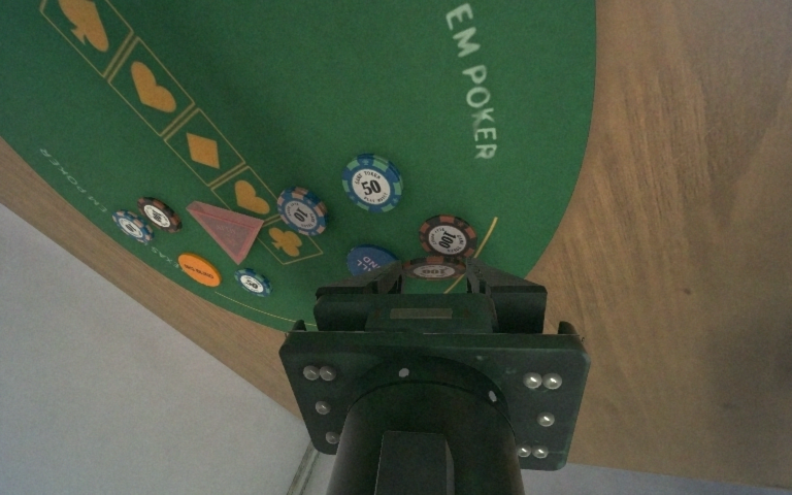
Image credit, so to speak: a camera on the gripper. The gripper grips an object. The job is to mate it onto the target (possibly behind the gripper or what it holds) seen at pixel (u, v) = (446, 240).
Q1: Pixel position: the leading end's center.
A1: (433, 266)
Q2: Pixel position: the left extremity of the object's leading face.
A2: (402, 266)
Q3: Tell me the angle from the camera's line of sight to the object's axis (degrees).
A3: 72
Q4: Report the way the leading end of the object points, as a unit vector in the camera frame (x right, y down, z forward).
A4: [0.03, -0.93, 0.37]
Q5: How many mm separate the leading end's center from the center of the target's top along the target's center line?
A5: 26.1 mm
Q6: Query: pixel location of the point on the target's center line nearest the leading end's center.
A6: (438, 267)
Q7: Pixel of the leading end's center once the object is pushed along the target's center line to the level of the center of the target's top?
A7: (442, 240)
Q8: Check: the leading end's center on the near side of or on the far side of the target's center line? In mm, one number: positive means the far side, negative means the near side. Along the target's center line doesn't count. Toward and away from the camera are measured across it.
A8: 0.7
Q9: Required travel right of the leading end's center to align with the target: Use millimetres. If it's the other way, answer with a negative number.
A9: 3.1
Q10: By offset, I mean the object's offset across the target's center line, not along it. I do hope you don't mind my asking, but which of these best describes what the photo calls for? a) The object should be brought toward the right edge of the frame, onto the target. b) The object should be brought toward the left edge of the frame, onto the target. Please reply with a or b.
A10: a
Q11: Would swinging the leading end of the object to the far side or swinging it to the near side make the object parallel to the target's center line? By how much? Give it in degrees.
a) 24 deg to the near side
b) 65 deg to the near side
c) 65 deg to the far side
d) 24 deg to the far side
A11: d
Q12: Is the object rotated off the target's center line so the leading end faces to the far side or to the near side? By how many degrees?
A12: 24 deg to the near side
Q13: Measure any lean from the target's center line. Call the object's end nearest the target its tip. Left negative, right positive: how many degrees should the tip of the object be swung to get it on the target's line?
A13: 17°
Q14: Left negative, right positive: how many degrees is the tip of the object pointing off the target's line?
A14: -17°
